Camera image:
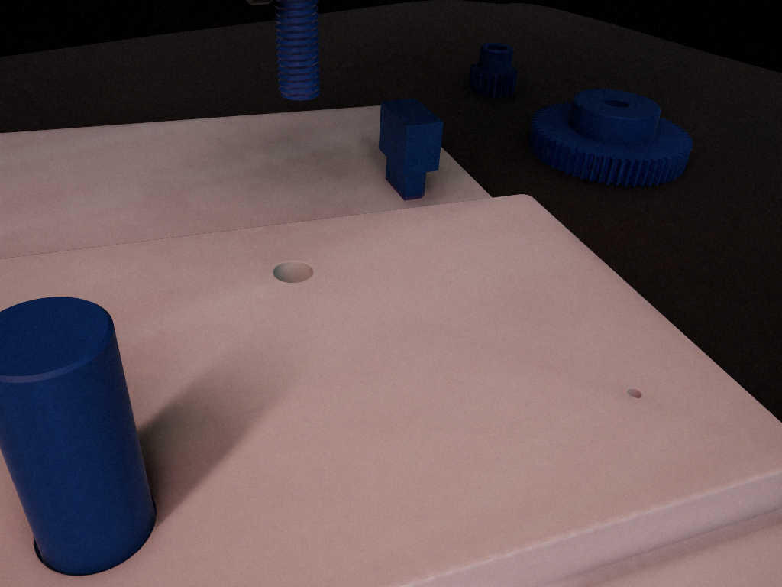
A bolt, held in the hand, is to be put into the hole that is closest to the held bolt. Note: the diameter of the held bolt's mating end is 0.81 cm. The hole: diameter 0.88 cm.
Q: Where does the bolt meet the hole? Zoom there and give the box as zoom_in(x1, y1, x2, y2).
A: zoom_in(130, 0, 580, 450)
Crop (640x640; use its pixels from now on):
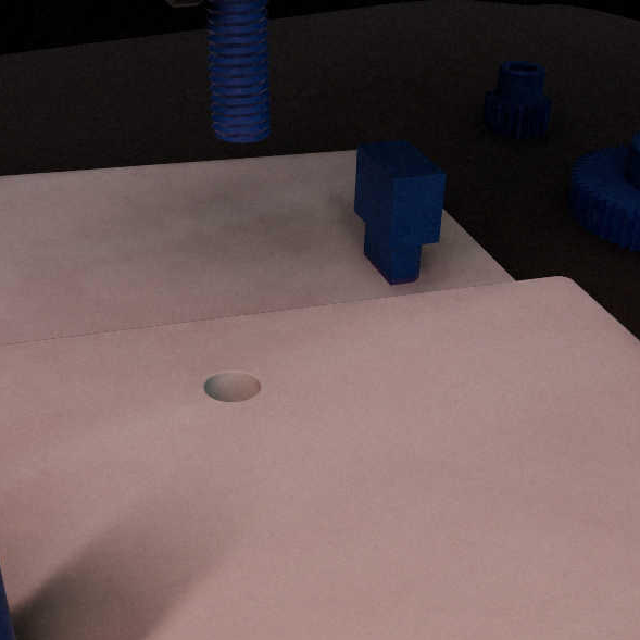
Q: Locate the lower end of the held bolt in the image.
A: (241, 132)
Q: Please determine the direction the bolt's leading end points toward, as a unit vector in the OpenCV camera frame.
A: [-0.04, 0.81, 0.58]
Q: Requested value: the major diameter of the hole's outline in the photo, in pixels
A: 56 px
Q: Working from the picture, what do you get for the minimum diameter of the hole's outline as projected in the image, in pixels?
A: 30 px
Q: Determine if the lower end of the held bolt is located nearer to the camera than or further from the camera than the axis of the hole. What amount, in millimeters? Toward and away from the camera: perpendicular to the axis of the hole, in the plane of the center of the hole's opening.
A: Nearer, 1.1 mm
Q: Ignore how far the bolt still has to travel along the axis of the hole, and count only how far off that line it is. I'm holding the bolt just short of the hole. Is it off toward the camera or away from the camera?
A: It's off toward the camera.
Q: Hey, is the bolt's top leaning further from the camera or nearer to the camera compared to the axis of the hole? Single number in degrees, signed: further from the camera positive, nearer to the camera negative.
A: 0
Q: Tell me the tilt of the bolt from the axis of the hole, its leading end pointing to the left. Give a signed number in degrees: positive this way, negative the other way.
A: -1
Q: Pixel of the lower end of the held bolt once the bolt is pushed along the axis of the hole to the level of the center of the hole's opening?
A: (246, 389)
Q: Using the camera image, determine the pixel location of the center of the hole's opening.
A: (232, 385)
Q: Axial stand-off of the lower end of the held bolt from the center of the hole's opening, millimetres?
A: 42.4 mm
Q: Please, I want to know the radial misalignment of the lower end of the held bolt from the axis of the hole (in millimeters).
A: 2.6 mm
